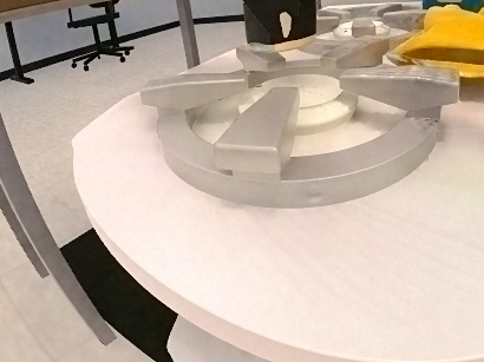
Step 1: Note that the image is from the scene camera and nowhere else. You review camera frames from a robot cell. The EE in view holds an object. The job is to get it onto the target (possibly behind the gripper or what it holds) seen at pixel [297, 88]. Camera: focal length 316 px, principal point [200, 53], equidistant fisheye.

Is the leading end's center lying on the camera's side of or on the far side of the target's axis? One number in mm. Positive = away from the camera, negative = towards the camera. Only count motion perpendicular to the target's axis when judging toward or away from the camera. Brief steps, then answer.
Leading end at [280, 45], target at [297, 88]
Gap along the axis ≈ 19.0 mm
Pushed straight on, it lands at [284, 83]
Its miss has a component of 5.9 px away from the camera
Scale that way ≈ 0.71 px/mm
Offset = 5.9 / 0.71 = 8.3 mm
Answer: 8.3
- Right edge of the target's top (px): [343, 83]
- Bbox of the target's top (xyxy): [250, 73, 343, 107]
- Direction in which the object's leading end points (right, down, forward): [0.18, 0.97, 0.17]
